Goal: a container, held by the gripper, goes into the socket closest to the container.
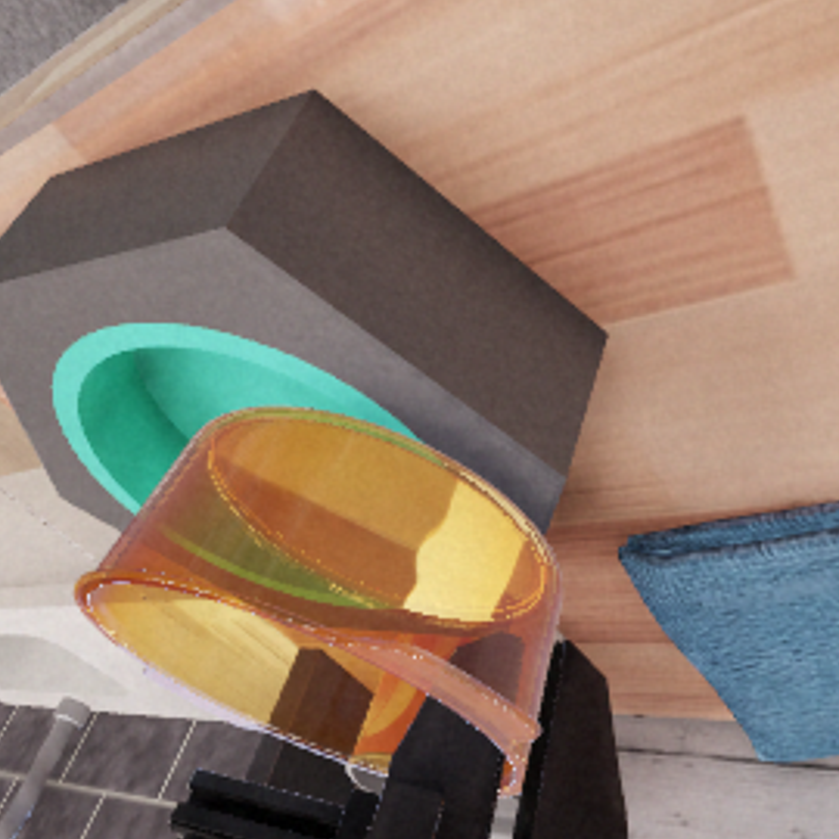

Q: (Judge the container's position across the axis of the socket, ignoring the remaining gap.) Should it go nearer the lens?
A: No
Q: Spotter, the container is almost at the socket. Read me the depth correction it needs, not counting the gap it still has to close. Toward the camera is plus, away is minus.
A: -14.2 mm
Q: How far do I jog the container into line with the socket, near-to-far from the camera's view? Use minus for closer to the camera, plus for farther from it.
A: +14.2 mm
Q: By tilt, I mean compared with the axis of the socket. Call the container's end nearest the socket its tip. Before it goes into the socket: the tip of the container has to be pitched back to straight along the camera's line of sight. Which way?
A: Away from the lens
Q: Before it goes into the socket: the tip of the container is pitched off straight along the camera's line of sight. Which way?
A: Toward the lens
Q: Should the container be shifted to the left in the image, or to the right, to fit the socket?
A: It should be shifted to the left.
